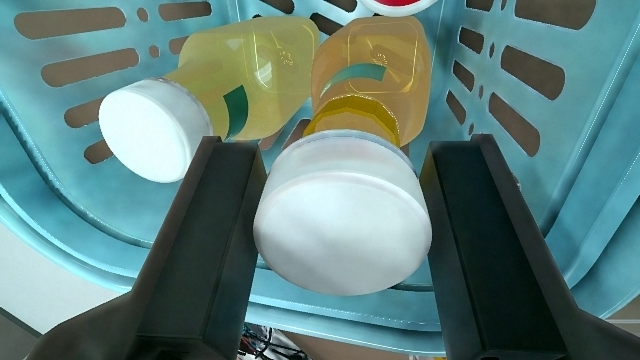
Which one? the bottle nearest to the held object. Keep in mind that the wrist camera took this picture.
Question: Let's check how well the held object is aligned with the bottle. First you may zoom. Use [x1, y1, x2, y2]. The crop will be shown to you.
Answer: [190, 20, 490, 320]
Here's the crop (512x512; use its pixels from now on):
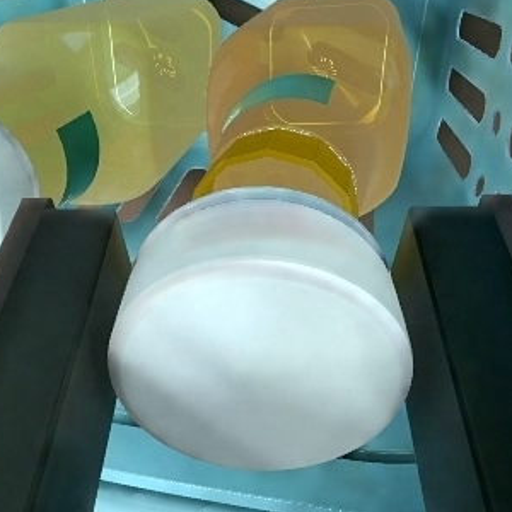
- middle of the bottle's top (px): (268, 232)
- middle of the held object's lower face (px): (258, 301)
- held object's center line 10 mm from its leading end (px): (257, 348)
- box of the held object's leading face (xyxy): [131, 184, 390, 387]
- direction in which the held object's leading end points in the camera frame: [0.07, -0.59, 0.80]
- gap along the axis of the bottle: 25.1 mm
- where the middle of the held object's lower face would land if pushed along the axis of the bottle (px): (281, 226)

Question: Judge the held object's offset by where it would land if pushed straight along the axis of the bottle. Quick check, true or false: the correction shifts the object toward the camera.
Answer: False

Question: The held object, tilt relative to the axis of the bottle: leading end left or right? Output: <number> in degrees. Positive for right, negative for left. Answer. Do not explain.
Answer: -10

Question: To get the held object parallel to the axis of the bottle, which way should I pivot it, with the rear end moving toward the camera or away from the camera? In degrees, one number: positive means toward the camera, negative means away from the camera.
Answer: 1
